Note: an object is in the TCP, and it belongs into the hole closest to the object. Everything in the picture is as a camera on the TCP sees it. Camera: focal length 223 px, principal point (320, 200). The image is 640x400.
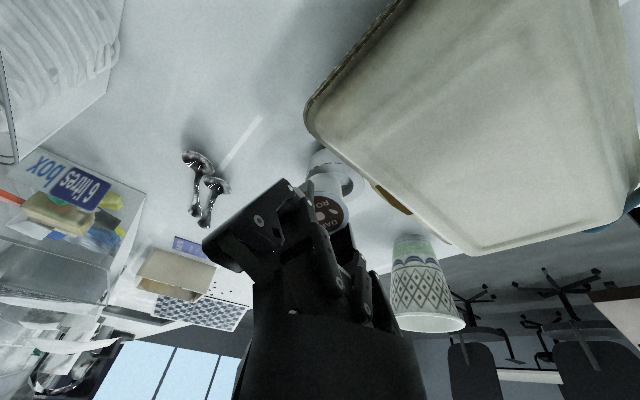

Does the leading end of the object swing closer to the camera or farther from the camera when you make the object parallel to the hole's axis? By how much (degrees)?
closer, 15°
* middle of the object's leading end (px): (323, 188)
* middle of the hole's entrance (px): (334, 185)
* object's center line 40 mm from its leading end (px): (320, 212)
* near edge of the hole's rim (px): (336, 171)
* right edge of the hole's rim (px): (353, 188)
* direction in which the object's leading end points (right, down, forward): [0.09, -0.58, 0.81]
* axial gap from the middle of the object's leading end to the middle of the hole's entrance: 5.8 mm
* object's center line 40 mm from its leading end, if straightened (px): (318, 220)
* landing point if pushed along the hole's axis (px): (324, 184)
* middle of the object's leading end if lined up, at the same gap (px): (334, 189)
